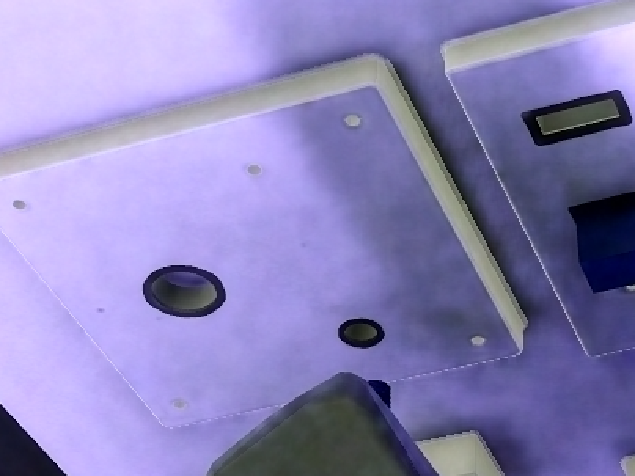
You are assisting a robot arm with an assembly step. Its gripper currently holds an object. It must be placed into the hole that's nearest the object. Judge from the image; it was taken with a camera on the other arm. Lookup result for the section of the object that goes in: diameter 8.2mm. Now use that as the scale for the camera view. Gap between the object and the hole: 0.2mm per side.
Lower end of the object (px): x=375, y=387
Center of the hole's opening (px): x=360, y=333
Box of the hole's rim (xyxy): [344, 323, 376, 343]
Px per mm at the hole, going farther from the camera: 2.3
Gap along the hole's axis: 18.1 mm
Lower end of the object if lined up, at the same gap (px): x=356, y=391
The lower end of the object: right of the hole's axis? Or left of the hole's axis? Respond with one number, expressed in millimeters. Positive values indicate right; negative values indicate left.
4.7
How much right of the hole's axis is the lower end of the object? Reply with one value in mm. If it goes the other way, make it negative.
4.7
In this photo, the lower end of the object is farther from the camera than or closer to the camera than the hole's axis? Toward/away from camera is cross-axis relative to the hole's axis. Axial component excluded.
Closer
